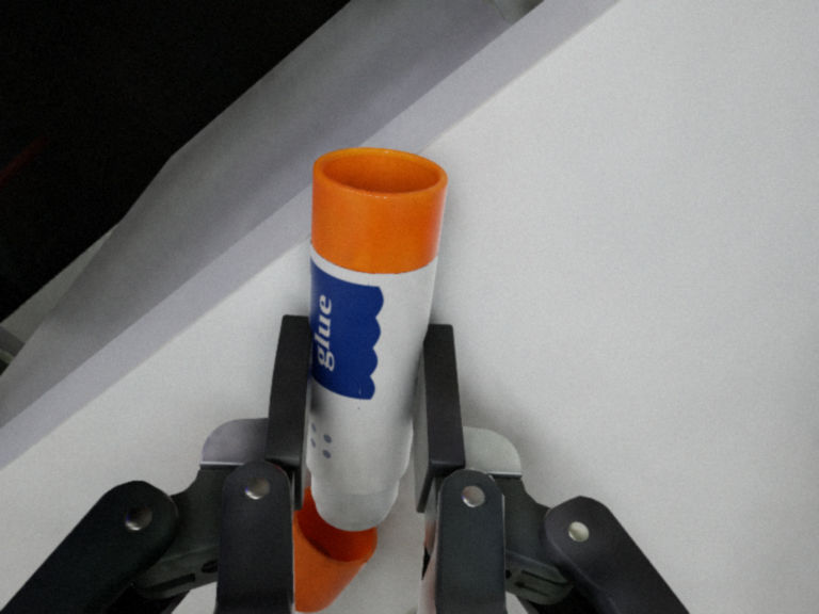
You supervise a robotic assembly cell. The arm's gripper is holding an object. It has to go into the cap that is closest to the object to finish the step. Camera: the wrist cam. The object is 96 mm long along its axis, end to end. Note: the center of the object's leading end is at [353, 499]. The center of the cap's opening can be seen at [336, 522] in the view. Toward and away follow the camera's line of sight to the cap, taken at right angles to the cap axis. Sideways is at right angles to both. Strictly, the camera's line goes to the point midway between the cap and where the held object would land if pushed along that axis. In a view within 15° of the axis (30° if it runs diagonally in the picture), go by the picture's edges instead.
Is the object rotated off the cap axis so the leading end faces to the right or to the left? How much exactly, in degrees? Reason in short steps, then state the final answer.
Leading end at [353, 499]
50 mm back along its center line: [365, 354]
If it were straight, that would be at [450, 372]
The difference has a component of 76.6 px to the left
At about 4.18 px/mm, that's 76.6 / 4.18 = 18.3 mm
Its rear end leans asin(18.3 / 50) = 21° that way, so its leading end points to the right
Final answer: Right, 21°
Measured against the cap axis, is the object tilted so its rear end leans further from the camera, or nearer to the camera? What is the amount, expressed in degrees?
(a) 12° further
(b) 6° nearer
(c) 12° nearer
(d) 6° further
c
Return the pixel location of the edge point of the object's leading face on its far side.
[369, 474]
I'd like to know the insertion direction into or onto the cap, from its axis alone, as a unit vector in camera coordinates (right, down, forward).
[-0.51, 0.75, 0.43]
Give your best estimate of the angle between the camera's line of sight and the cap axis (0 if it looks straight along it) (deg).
46°
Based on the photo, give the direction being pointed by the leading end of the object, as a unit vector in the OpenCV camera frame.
[-0.10, 0.84, 0.53]
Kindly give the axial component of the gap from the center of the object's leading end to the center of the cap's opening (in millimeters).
10.7 mm
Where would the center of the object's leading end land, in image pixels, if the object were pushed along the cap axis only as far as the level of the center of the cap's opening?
[335, 523]
